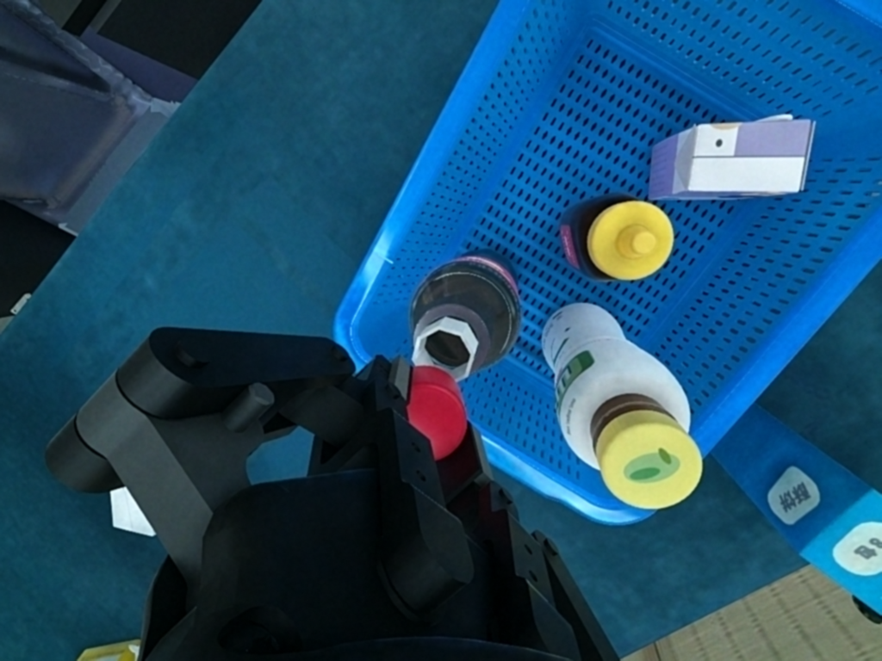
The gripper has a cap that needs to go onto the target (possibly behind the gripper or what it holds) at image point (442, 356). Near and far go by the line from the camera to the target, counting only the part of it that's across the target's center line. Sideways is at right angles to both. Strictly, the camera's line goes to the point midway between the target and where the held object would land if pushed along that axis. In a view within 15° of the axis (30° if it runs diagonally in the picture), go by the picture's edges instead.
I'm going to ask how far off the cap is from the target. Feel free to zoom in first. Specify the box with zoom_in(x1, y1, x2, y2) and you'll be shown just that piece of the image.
zoom_in(290, 290, 510, 510)
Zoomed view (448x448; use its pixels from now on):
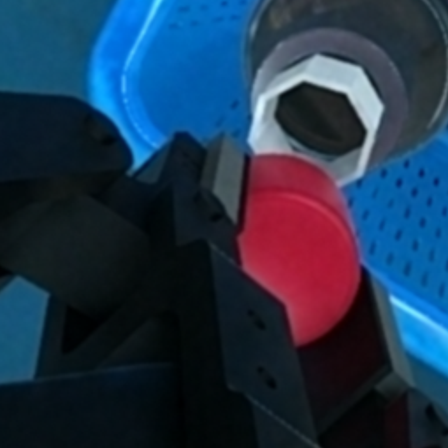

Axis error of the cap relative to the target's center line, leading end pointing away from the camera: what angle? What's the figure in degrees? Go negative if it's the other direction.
+6

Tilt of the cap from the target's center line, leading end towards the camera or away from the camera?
Away

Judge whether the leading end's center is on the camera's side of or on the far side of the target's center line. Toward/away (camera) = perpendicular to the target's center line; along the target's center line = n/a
Far side

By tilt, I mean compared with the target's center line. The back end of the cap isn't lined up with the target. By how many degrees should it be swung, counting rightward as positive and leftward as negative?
-11°

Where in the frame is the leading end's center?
[271, 228]

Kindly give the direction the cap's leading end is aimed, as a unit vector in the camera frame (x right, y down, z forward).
[-0.05, -0.23, 0.97]

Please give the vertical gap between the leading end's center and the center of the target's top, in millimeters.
5.8 mm

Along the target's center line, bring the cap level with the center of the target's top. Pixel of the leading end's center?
[277, 217]
